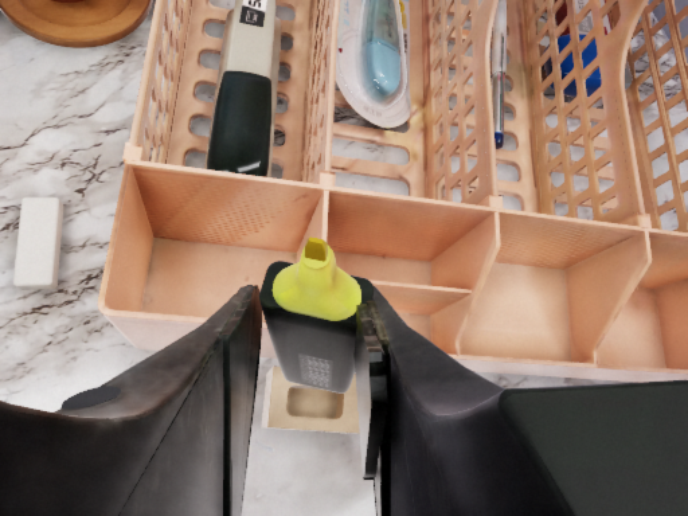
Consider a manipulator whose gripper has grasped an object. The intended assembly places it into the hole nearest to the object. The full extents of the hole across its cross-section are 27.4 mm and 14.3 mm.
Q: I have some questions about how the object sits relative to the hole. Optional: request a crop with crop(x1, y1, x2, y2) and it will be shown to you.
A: crop(200, 236, 480, 516)
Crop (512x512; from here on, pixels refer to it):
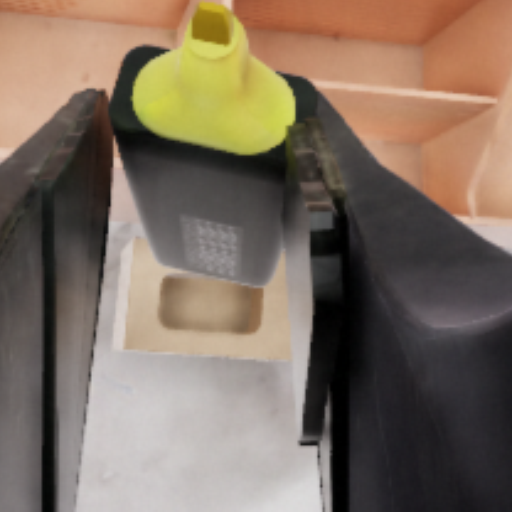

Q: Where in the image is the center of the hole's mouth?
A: (211, 303)

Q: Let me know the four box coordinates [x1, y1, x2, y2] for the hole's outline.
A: [156, 271, 264, 335]

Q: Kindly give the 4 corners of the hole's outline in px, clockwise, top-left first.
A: (161, 271), (264, 279), (261, 335), (156, 328)

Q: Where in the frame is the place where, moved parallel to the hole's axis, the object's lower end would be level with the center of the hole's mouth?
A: (175, 273)

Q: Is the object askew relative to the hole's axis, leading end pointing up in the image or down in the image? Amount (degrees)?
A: 10° down

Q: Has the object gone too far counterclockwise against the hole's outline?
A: No

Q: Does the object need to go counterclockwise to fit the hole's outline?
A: Yes

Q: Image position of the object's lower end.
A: (217, 250)

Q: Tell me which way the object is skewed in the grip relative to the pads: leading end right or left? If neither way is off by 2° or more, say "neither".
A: left

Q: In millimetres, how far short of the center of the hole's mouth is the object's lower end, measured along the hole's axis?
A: Can't tell exactly when looking along the axis: about 52 to 79 mm. A look from the side would help.

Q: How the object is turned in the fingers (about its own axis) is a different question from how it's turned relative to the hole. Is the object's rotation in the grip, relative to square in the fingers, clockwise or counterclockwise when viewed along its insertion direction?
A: Clockwise

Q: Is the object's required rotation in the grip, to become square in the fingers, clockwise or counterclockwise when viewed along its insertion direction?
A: Counterclockwise

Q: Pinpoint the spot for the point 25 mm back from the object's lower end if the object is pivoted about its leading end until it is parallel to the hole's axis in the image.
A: (242, 236)

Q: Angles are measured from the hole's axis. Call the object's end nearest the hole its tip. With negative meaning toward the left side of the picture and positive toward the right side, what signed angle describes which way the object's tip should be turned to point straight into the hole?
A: -11°

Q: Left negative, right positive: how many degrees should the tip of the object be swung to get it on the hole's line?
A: -11°

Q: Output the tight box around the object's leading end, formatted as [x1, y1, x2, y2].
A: [151, 209, 281, 292]

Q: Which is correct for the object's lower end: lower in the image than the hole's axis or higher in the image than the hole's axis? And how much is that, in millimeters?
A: 7.5 mm higher

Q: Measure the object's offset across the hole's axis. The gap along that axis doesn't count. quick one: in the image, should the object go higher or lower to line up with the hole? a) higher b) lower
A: b

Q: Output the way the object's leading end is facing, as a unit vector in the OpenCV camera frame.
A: [-0.04, 0.47, 0.88]
